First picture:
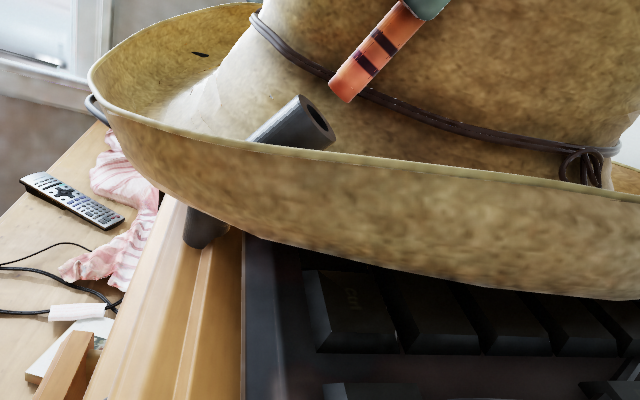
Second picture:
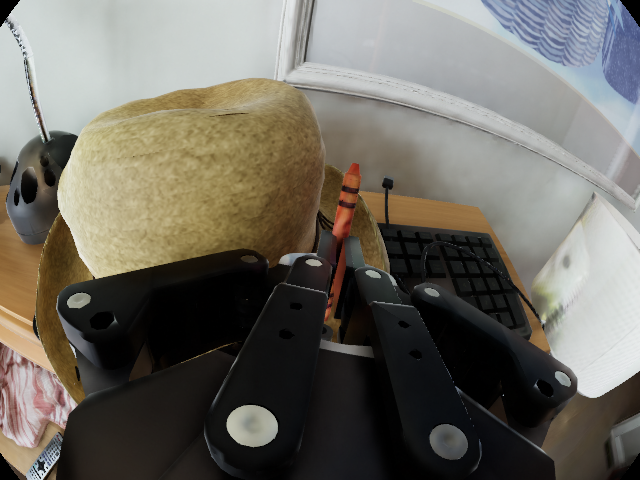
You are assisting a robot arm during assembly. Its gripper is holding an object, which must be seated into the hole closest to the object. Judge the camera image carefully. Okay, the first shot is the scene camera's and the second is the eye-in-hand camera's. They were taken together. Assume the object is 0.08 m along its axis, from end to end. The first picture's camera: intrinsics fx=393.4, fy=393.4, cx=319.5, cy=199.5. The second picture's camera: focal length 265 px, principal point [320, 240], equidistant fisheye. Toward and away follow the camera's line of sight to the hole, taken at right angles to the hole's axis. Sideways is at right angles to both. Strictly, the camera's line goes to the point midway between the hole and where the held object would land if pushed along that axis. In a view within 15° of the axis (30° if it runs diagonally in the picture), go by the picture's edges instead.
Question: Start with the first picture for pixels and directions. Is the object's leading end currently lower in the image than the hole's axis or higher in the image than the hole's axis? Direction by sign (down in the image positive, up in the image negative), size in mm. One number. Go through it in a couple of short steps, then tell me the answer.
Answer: Leading end at [337, 93], hole at [317, 117]
Gap along the axis ≈ 8.2 mm
Pushed straight in, it lands at [314, 113]
Its miss has a component of 5.9 px up in the image
Scale that way ≈ 3.72 px/mm
Offset = 5.9 / 3.72 = 1.6 mm
So: -1.6

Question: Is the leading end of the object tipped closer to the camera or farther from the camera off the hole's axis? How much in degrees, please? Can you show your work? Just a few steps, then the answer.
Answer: If it were straight, the object would be seen about 82° from end-on
It's seen about 80° from end-on
Its rear end leans 82 - 80 = 2° closer to the camera, so its leading end points farther from the camera
So: 2 degrees farther

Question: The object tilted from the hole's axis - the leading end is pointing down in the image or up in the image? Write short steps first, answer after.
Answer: Leading end at [337, 93]
20 mm back along its center line: [392, 32]
If it were straight, that would be at [400, 42]
The difference has a component of 11.8 px up in the image
At about 4.12 px/mm, that's 11.8 / 4.12 = 2.9 mm
Its rear end leans asin(2.9 / 20) = 8° that way, so its leading end points down in the image
So: Down

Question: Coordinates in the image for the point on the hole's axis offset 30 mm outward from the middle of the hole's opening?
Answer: [409, 42]

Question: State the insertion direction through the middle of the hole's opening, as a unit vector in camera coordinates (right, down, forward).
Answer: [-0.76, 0.56, 0.33]

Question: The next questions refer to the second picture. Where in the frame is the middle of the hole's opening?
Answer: [319, 329]

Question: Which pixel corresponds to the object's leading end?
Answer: [321, 318]

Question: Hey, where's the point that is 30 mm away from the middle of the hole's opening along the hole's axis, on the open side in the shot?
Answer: [329, 279]

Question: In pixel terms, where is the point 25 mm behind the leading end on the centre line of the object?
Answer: [330, 277]

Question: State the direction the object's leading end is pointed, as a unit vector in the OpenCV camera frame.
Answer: [-0.18, 0.92, 0.34]

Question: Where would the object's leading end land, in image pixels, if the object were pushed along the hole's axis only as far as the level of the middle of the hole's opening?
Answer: [318, 330]

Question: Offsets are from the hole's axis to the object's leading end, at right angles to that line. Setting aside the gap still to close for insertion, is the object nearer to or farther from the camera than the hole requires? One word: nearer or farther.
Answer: nearer
